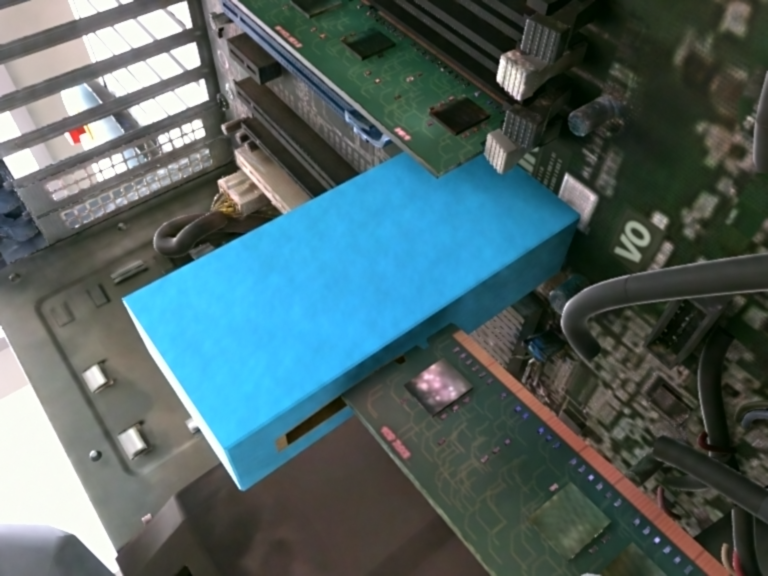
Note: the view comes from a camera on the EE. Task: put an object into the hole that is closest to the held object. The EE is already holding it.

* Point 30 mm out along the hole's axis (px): [440, 501]
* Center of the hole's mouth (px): [352, 394]
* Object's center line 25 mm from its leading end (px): [476, 438]
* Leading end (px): [398, 357]

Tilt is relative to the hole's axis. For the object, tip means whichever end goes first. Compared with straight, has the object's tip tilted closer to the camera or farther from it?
Farther from the camera.

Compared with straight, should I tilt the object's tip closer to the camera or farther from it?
Closer to the camera.

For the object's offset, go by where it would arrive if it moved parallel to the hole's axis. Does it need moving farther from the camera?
Yes.
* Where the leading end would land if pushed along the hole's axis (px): [393, 351]
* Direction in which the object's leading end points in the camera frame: [-0.60, -0.58, 0.56]
